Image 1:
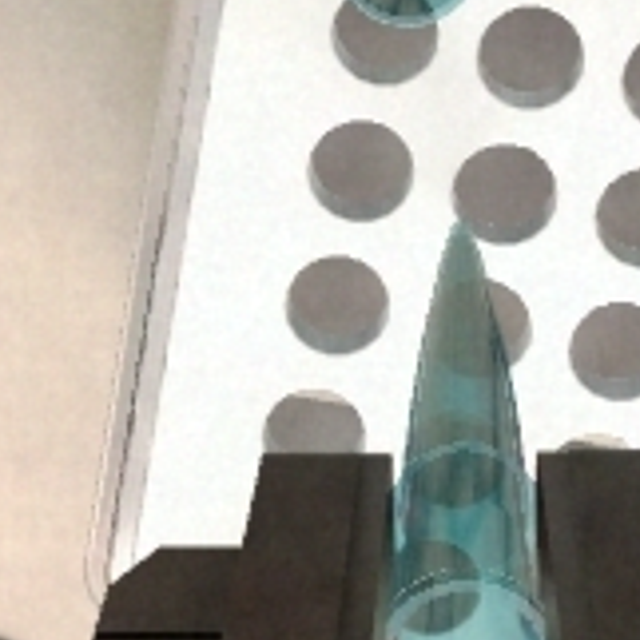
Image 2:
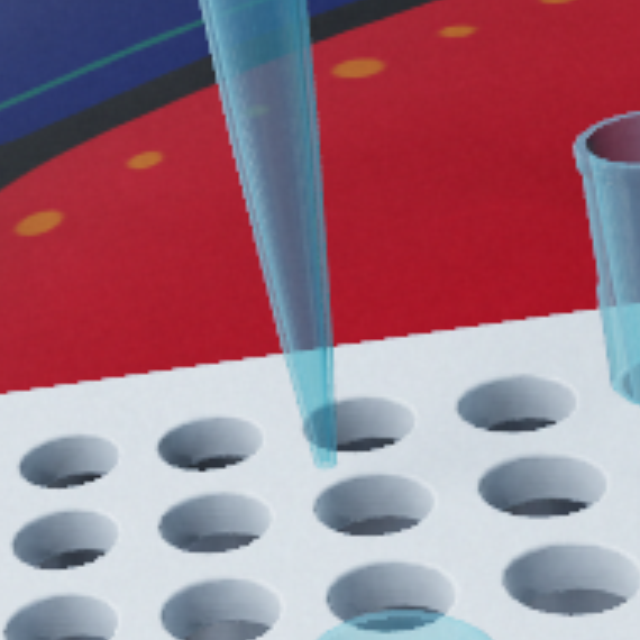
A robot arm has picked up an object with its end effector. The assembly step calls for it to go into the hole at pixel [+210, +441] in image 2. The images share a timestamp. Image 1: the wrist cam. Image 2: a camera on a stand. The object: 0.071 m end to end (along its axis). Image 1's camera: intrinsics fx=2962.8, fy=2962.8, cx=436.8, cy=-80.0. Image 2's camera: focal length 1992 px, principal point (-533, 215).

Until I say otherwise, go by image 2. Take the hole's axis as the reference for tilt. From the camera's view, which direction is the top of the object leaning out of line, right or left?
Right
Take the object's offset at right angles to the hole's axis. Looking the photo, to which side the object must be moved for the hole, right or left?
Left
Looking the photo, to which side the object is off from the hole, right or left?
Right
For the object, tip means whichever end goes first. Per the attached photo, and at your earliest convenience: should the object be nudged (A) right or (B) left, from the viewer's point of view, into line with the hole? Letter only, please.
B
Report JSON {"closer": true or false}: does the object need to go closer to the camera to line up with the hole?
{"closer": false}
